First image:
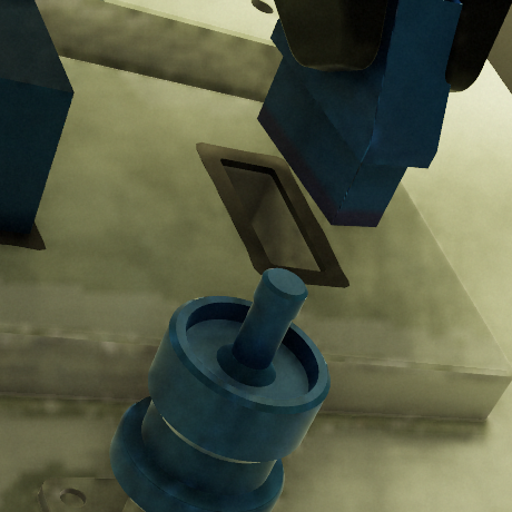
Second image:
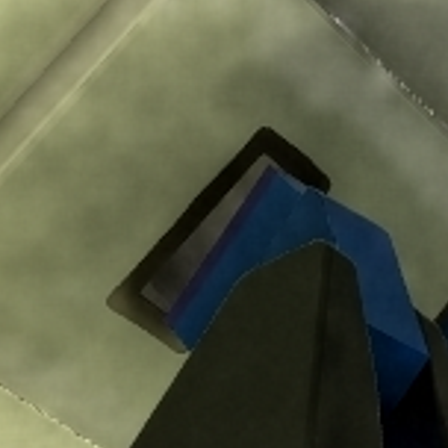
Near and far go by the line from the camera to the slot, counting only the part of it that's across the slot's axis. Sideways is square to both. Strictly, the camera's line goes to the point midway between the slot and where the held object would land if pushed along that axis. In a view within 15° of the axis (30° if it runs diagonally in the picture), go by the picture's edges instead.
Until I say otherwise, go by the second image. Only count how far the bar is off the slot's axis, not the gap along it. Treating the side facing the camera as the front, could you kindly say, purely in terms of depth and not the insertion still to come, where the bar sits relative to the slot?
In front of it

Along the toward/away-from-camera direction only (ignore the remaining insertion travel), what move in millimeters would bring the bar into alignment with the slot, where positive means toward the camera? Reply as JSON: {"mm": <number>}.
{"mm": -3}

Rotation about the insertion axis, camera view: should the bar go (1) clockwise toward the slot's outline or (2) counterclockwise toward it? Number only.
1

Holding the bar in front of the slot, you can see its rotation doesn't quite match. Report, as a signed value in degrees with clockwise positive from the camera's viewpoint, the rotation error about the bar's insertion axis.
-9 degrees

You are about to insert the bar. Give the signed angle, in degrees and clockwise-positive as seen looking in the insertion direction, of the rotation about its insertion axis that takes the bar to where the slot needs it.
+9°
